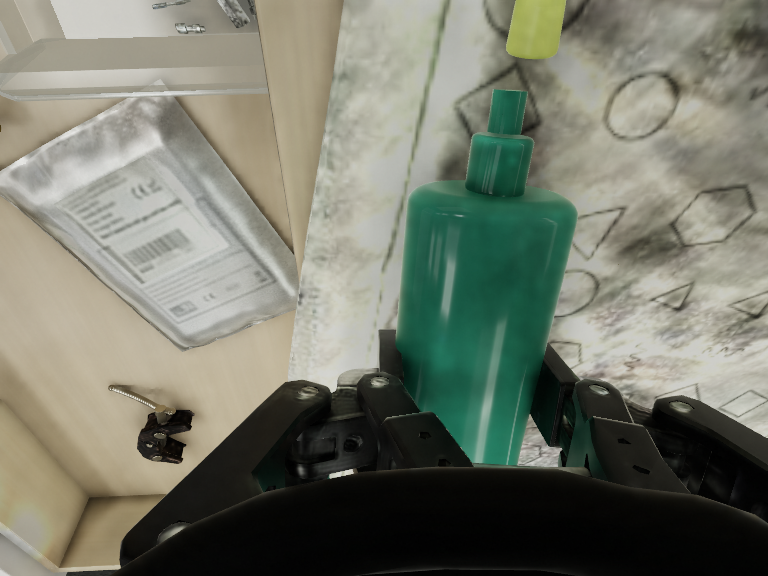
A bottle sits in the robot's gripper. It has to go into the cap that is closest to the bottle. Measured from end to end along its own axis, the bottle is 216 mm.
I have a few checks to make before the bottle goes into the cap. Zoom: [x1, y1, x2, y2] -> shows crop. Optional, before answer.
[390, 0, 590, 200]
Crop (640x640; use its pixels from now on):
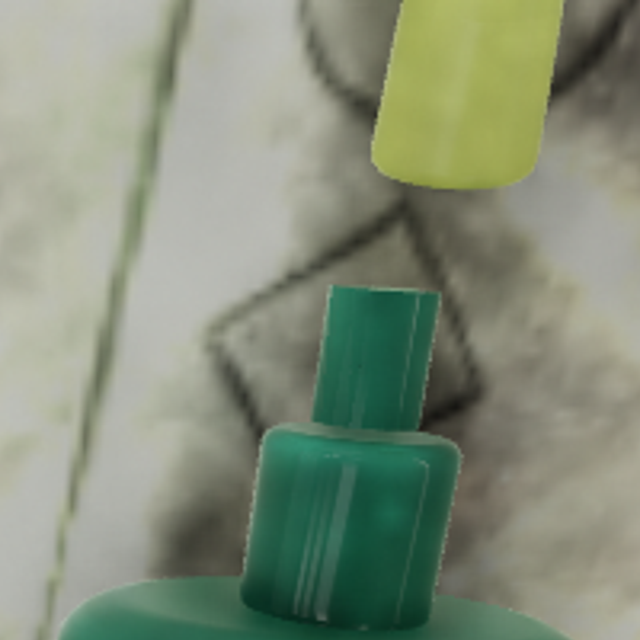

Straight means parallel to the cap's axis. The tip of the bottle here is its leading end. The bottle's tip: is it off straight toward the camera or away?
Away, by 15.7°.

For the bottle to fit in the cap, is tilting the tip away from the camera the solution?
No

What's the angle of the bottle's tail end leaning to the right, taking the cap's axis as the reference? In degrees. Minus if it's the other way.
0.8

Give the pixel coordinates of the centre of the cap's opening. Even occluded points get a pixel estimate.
(450,170)

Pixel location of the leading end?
(385,288)

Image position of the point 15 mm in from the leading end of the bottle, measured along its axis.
(354,485)

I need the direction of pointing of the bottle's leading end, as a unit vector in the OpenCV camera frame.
[0.06, -0.90, -0.43]

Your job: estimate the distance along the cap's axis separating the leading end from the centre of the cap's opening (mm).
9

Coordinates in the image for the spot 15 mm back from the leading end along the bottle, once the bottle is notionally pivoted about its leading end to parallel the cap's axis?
(354,471)

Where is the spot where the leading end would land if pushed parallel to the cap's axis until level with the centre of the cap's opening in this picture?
(406,166)
